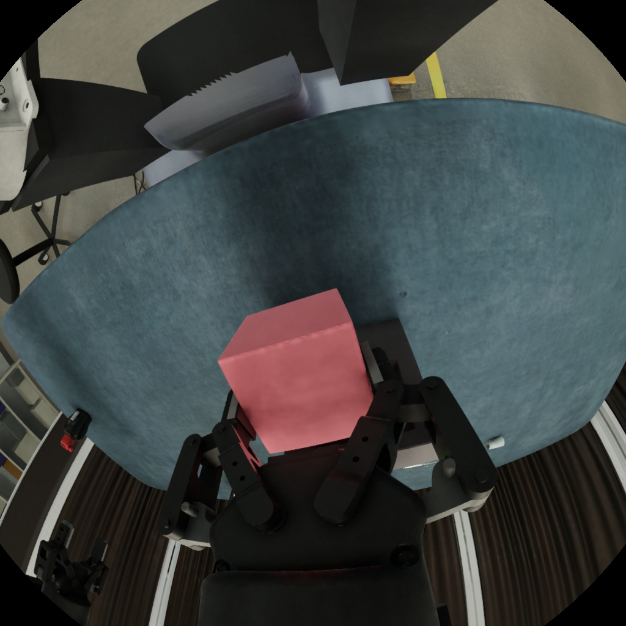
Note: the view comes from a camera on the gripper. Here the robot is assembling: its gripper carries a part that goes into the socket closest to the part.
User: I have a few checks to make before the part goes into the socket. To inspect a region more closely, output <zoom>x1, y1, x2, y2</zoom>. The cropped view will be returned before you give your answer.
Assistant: <zoom>150, 230, 450, 530</zoom>
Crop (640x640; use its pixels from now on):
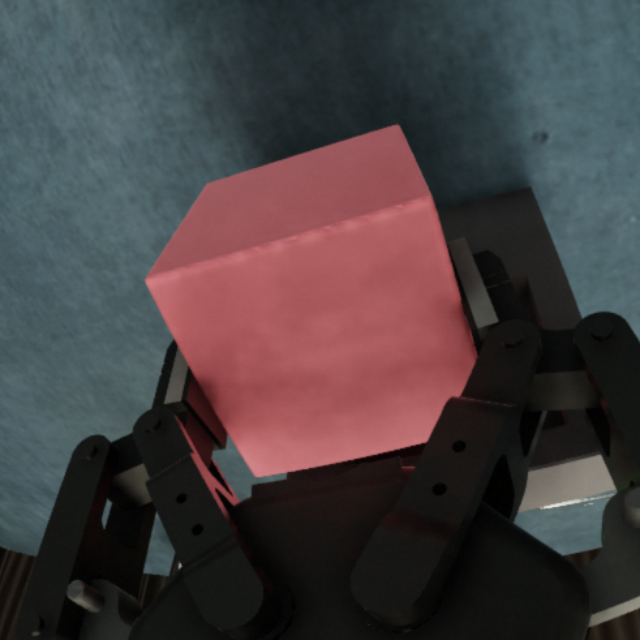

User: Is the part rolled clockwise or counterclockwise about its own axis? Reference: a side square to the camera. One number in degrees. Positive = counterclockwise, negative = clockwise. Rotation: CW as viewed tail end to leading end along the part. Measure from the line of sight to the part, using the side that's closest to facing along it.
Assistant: -12

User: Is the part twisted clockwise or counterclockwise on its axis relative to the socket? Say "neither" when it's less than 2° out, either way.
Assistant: counterclockwise

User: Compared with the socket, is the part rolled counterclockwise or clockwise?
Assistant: counterclockwise

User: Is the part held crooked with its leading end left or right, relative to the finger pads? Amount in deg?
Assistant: left, 1°

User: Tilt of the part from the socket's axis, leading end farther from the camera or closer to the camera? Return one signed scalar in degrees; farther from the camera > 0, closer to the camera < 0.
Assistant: -12

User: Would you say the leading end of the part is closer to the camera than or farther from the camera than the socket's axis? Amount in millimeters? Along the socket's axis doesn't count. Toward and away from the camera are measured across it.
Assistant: closer, 3.1 mm

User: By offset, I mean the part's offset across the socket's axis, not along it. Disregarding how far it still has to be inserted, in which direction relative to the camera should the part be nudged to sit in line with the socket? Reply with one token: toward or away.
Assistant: away

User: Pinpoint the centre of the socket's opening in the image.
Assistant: (445, 363)

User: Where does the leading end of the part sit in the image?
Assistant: (367, 382)

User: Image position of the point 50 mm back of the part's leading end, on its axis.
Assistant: (317, 253)

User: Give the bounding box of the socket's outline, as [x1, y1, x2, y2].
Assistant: [342, 273, 569, 465]

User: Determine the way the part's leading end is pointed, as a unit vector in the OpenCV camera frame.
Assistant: [0.30, 0.90, 0.30]

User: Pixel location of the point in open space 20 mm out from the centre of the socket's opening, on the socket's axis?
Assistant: (433, 325)

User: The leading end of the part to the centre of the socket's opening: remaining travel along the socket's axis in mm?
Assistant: 9.4 mm

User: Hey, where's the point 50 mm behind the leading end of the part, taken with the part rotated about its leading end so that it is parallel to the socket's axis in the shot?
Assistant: (315, 273)

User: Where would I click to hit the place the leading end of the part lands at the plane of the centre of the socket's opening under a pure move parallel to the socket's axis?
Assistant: (374, 398)

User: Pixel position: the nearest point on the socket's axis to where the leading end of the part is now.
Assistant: (439, 346)

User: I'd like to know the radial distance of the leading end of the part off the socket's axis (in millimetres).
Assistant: 26.9 mm
